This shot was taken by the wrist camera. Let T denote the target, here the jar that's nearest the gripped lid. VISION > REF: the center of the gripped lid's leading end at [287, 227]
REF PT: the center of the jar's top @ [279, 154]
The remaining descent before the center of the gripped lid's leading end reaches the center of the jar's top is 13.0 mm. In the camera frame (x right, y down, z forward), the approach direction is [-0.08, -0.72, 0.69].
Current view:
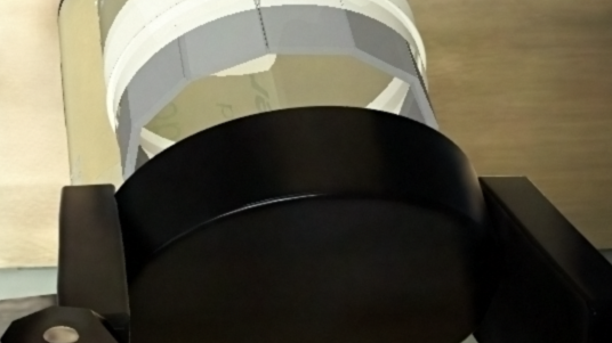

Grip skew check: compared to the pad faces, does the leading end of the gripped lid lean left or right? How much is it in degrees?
left, 1°
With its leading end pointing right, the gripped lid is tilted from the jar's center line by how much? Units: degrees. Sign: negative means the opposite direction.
0
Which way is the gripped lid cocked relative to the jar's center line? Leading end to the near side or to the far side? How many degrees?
0°
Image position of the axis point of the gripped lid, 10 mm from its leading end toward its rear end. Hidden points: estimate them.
[301, 291]
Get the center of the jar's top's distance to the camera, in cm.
18.1 cm
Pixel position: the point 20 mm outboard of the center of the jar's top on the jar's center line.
[305, 273]
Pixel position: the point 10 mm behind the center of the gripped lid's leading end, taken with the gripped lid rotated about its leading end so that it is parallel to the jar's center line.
[301, 291]
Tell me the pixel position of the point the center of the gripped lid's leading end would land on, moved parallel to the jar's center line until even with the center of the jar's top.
[271, 151]
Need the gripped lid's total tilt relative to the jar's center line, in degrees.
1°
